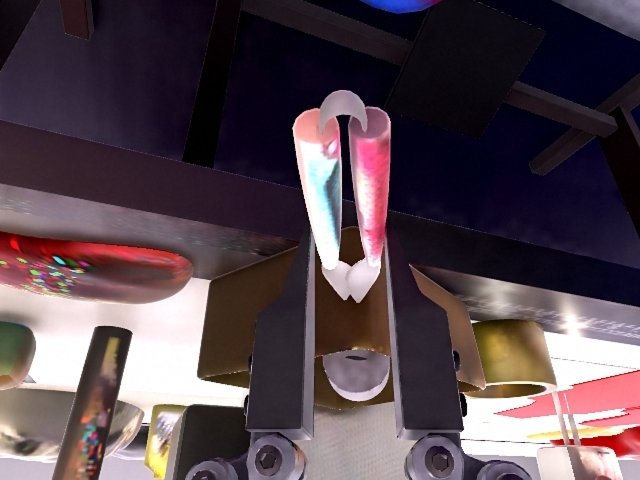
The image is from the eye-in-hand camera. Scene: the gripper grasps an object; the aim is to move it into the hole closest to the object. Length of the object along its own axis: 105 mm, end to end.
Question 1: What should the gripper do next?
Move the object 2.4 mm left. Then guide it straight in.
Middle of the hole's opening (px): [356, 358]
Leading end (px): [351, 301]
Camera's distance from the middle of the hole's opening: 26.5 cm
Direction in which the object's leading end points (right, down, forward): [0.09, 0.51, 0.85]
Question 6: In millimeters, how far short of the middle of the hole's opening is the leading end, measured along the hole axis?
Hard to tell when looking along the axis: probably 74 to 102 mm. A look from the side would help.
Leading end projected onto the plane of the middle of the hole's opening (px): [360, 358]
